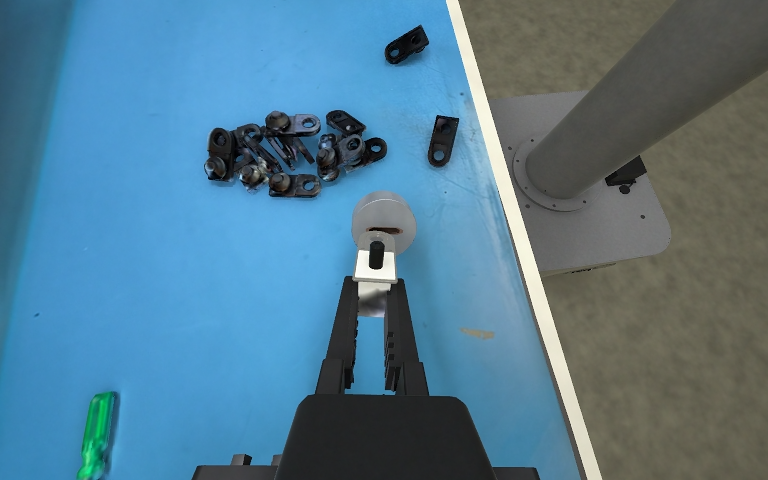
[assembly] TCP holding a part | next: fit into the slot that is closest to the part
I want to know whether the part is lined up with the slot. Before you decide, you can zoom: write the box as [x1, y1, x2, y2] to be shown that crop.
[280, 160, 430, 310]
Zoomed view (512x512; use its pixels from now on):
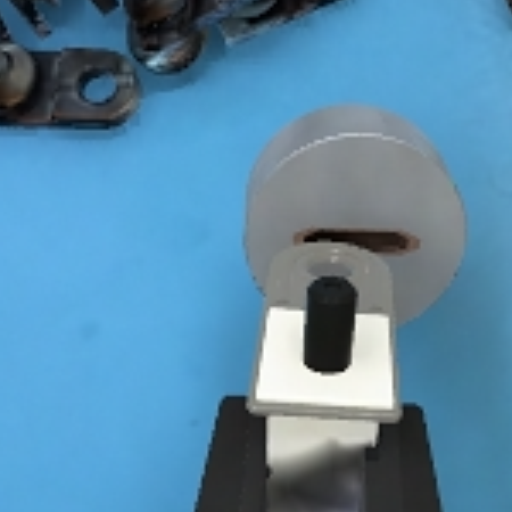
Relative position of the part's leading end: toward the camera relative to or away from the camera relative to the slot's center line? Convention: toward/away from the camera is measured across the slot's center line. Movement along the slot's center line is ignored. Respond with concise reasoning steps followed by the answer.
Leading end at (331, 244), slot at (356, 241)
Gap along the axis ≈ 23.1 mm
Pushed straight in, it lands at (322, 186)
Its miss has a component of 60.5 px toward the camera
Scale that way ≈ 5.26 px/mm
Offset = 60.5 / 5.26 = 11.5 mm
Final answer: toward
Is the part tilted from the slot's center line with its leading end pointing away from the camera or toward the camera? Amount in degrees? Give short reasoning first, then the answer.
Leading end at (331, 244)
30 mm back along its center line: (326, 359)
If it were straight, that would be at (348, 352)
The difference has a component of 3.3 px away from the camera
At about 7.07 px/mm, that's 3.3 / 7.07 = 0.5 mm
Its tail end leans asin(0.5 / 30) = 1° that way, so its leading end points toward the camera
Final answer: 1 deg toward
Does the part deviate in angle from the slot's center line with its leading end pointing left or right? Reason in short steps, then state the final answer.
Leading end at (331, 244)
30 mm back along its center line: (326, 359)
If it were straight, that would be at (348, 352)
The difference has a component of 23.2 px left
At about 8.37 px/mm, that's 23.2 / 8.37 = 2.8 mm
Its tail end leans asin(2.8 / 30) = 5° that way, so its leading end points right
Final answer: right
